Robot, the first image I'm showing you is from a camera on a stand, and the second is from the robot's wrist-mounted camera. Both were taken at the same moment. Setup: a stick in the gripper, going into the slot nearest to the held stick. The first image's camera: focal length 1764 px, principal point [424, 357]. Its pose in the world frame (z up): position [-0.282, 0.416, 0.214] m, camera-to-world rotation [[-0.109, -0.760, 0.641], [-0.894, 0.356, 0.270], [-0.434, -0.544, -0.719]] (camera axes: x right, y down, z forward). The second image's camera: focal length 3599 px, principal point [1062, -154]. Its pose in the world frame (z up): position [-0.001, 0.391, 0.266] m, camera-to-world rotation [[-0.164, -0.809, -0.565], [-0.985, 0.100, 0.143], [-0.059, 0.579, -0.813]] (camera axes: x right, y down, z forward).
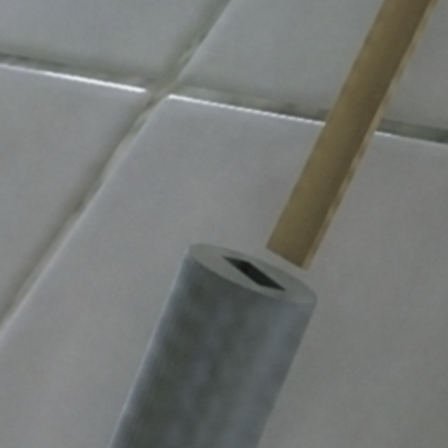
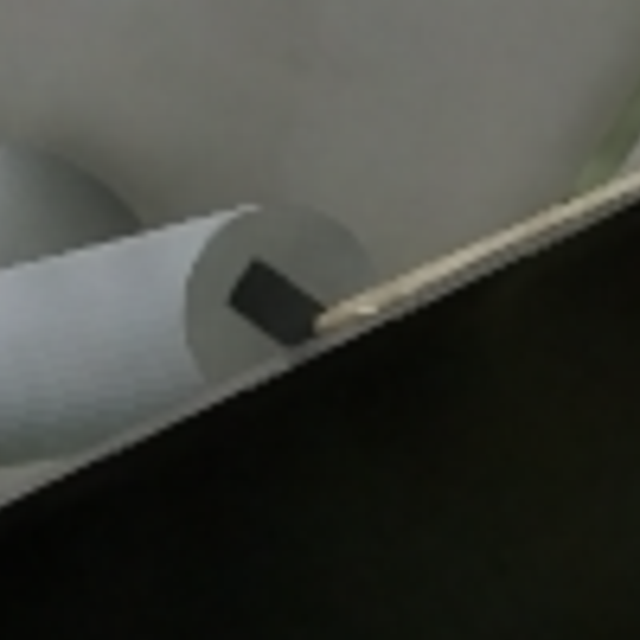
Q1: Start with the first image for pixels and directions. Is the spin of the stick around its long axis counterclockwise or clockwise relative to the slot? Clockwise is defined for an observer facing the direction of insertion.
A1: Counterclockwise

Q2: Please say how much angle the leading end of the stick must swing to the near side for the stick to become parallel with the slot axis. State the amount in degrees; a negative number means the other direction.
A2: -6.2

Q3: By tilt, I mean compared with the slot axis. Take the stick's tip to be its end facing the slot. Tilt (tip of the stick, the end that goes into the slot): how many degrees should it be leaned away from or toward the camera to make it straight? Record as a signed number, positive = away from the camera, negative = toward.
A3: 6.2°

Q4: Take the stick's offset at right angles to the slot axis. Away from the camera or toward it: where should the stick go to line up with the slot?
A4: Away from it

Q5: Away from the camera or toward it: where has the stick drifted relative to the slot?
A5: Toward it

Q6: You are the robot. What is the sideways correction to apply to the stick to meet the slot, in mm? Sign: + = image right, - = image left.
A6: -2.6 mm

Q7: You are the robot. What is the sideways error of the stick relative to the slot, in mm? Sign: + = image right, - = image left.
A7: +2.6 mm

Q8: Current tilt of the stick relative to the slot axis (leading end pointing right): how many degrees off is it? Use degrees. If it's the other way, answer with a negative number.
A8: -3.5
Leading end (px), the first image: [286, 259]
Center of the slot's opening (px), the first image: [253, 273]
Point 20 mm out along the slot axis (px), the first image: [324, 98]
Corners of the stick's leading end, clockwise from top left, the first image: [263, 247], [271, 249], [308, 271], [301, 268]
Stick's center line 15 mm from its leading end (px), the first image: [348, 128]
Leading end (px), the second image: [353, 336]
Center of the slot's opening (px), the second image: [285, 312]
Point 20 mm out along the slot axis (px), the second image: [427, 284]
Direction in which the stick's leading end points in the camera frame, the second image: [-0.62, 0.30, 0.72]
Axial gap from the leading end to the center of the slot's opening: 3.3 mm
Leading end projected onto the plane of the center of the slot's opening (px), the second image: [330, 340]
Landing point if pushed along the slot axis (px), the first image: [274, 287]

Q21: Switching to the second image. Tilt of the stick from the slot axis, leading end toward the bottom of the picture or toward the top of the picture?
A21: Down

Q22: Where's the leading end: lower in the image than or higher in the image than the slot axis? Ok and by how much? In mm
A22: 2.4 mm lower

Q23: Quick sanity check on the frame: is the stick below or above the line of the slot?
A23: Below
